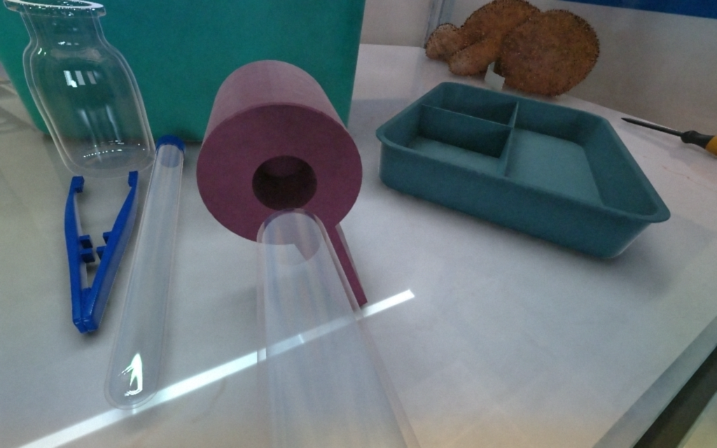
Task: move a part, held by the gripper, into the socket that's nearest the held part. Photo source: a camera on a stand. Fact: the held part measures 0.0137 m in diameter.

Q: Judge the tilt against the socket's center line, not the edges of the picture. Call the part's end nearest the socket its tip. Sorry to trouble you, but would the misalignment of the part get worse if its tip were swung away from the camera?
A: Yes

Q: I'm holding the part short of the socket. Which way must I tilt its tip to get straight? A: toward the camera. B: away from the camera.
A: A

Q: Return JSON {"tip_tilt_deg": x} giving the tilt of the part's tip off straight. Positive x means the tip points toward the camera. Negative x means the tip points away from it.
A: {"tip_tilt_deg": -13}

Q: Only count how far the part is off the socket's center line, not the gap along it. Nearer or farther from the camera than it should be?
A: nearer
